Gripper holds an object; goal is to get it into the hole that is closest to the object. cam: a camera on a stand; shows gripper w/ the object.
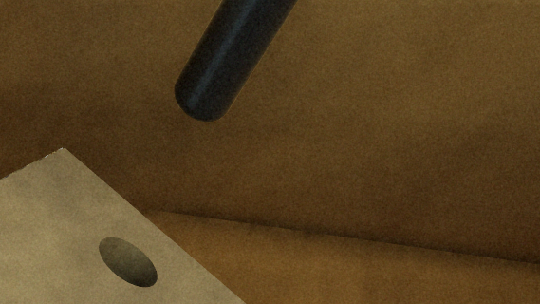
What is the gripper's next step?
Swing the object's back end 4° right and 15° to the far side, pivoting on its leading end. Shift the object 0.7 cm right and 0.3 cm to the far side. Then push it straight in.
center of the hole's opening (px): (128, 261)
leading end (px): (195, 107)
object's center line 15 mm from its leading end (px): (235, 40)
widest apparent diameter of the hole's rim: 69 px
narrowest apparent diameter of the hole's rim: 34 px
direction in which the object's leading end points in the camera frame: [-0.43, 0.59, 0.69]
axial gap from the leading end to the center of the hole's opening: 3.3 cm
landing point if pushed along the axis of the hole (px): (93, 244)
